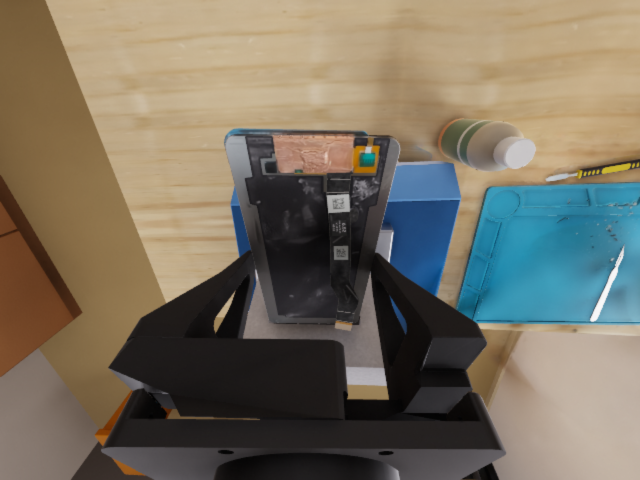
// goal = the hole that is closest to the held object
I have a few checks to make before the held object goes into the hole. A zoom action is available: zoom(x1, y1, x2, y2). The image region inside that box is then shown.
zoom(160, 130, 480, 450)
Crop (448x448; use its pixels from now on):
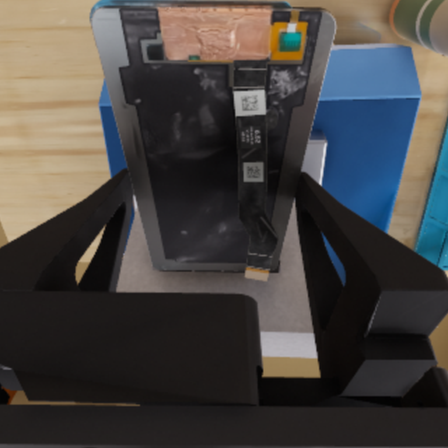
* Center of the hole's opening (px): (215, 265)
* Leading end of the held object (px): (214, 269)
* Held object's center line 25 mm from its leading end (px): (214, 246)
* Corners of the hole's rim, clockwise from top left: (153, 258), (280, 260), (281, 273), (150, 270)
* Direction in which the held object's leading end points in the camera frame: [-0.02, 0.71, 0.70]
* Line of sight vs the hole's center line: 29 deg
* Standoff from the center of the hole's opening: 4.7 mm
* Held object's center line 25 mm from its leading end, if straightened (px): (211, 246)
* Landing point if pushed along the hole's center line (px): (215, 272)
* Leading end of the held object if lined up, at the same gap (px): (215, 261)
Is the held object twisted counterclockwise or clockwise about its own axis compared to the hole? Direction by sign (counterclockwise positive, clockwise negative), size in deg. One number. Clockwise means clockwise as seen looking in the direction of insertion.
2
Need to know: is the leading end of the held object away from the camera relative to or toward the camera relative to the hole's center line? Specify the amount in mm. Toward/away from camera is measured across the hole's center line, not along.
4.6 mm toward
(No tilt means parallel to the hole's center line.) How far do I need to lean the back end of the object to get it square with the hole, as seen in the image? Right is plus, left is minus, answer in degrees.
-4°
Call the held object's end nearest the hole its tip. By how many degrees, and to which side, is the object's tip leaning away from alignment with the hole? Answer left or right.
4 degrees, left
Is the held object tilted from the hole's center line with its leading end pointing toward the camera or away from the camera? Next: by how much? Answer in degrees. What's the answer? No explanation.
1 deg away
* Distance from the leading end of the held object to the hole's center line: 4.7 mm
